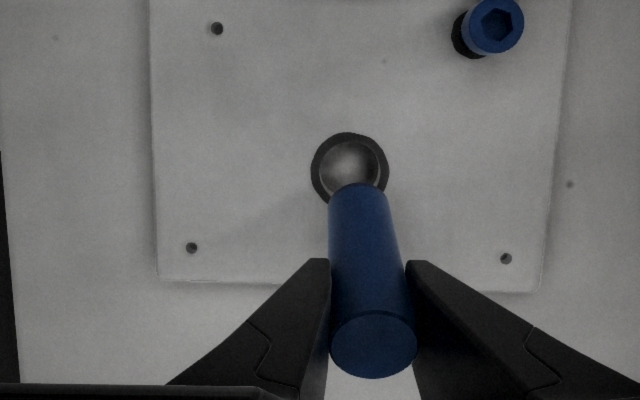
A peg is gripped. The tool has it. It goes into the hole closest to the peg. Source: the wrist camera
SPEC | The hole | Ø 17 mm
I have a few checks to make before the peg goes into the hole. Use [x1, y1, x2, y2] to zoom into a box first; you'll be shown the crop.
[180, 100, 480, 400]
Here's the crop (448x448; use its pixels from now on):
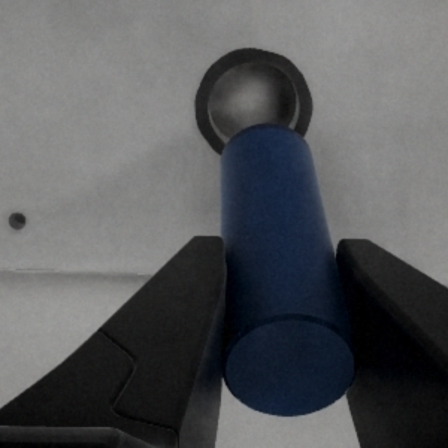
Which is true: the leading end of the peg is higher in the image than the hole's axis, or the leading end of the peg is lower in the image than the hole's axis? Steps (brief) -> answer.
Leading end at (266, 163), hole at (253, 108)
Gap along the axis ≈ 13.0 mm
Pushed straight in, it lands at (262, 149)
Its miss has a component of 40.8 px toward the bottom of the picture
Scale that way ≈ 5.26 px/mm
Offset = 40.8 / 5.26 = 7.8 mm
Answer: Lower
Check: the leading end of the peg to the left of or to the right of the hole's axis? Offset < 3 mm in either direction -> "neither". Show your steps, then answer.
Leading end at (266, 163), hole at (253, 108)
Gap along the axis ≈ 13.0 mm
Pushed straight in, it lands at (262, 149)
Its miss has a component of 9.5 px to the right
Scale that way ≈ 5.34 px/mm
Offset = 9.5 / 5.34 = 1.8 mm
Answer: neither
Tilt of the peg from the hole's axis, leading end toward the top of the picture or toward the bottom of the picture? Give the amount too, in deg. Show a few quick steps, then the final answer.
Leading end at (266, 163)
50 mm back along its center line: (290, 368)
If it were straight, that would be at (288, 258)
The difference has a component of 117.9 px toward the bottom of the picture
At about 8.24 px/mm, that's 117.9 / 8.24 = 14.3 mm
Its back end leans asin(14.3 / 50) = 17° that way, so its leading end points toward the top of the picture
Answer: Up, 17°
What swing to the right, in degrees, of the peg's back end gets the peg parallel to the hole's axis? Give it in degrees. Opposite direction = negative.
-1
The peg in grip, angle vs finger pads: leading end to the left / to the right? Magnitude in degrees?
Right, 1°
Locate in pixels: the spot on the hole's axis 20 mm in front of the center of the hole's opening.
(258, 125)
